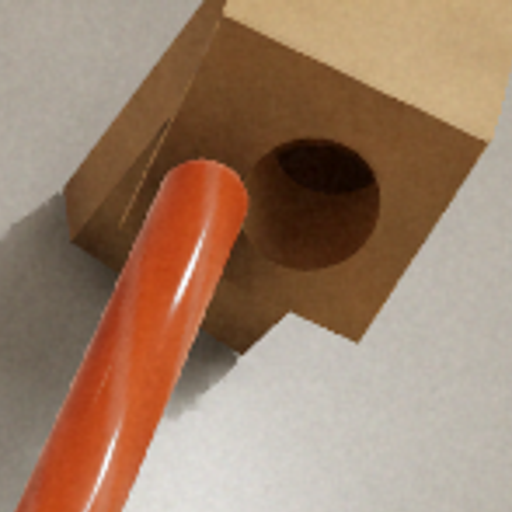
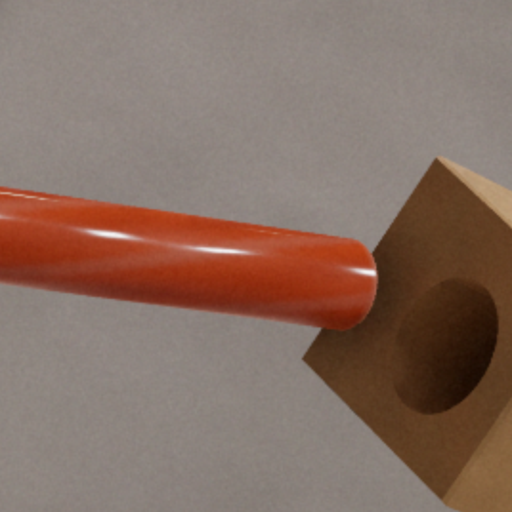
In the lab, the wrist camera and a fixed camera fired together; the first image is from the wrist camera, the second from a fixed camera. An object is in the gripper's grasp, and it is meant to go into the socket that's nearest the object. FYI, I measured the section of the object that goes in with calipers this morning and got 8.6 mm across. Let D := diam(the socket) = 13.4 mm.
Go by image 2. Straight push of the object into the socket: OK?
No. Swing the object's tail end 13.2 deg up in the image, pivoting on its leading end. Shift the object 0.95 cm closer to the camera. Then slide it straight in.
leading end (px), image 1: (205, 195)
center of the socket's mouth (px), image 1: (308, 205)
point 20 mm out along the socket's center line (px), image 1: (269, 308)
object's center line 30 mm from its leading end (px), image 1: (109, 416)
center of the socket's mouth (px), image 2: (444, 345)
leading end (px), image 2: (350, 285)
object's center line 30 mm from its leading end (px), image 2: (89, 248)
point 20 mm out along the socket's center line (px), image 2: (294, 276)
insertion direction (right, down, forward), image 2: [0.68, 0.27, 0.68]
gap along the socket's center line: 0.54 cm
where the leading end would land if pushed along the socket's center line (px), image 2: (389, 303)
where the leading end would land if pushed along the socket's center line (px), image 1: (216, 170)
